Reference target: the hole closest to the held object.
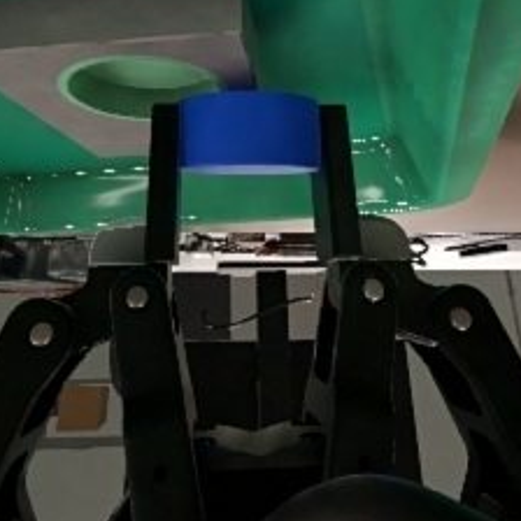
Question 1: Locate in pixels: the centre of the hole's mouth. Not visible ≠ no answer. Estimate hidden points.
(145,93)

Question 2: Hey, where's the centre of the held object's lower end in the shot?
(247,106)

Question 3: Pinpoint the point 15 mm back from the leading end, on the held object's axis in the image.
(248,162)

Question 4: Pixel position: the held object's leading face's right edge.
(317,107)

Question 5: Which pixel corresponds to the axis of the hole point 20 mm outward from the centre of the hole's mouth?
(140,164)

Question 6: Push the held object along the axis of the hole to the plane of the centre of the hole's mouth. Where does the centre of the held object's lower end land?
(247,88)

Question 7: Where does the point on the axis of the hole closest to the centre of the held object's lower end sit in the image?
(144,110)

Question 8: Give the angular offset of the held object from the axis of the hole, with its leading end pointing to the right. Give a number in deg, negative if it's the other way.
0

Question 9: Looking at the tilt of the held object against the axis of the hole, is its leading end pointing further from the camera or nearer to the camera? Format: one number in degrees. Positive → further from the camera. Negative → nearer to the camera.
-10

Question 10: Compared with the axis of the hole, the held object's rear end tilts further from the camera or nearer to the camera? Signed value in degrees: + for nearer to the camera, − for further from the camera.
-10

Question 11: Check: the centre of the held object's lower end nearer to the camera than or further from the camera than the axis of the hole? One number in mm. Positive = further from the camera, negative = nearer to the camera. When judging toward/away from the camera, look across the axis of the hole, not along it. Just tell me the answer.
-5.2

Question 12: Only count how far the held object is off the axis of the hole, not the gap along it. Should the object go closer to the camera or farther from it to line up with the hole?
Farther

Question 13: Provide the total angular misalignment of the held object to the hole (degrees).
10°
